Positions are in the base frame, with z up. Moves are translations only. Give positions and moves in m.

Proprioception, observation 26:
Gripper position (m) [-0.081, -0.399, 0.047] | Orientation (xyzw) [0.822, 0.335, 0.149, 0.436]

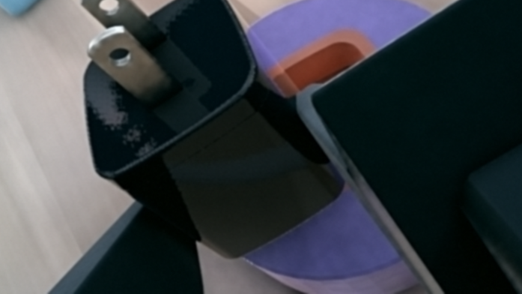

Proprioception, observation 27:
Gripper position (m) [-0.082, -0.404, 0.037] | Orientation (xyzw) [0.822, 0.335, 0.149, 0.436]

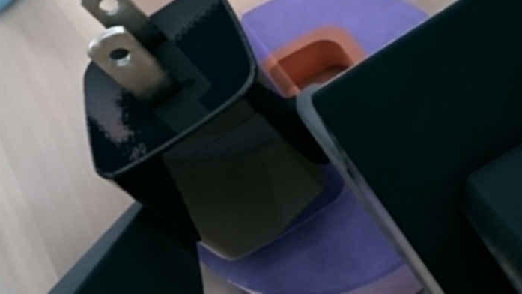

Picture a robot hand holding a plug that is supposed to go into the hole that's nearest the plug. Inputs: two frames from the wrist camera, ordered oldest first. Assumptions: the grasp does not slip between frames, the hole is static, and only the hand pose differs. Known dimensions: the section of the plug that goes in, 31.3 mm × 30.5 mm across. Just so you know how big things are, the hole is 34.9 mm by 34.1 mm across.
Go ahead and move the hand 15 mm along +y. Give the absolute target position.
[-0.082, -0.389, 0.037]

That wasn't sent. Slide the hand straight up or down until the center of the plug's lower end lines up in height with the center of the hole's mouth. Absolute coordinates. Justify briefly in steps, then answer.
Now at [-0.082, -0.404, 0.037]
Move by [0.000, 0.000, -0.008]
x: -0.082 + 0.000 = -0.082
y: -0.404 + 0.000 = -0.404
z: 0.037 - 0.008 = 0.029
=> [-0.082, -0.404, 0.029]
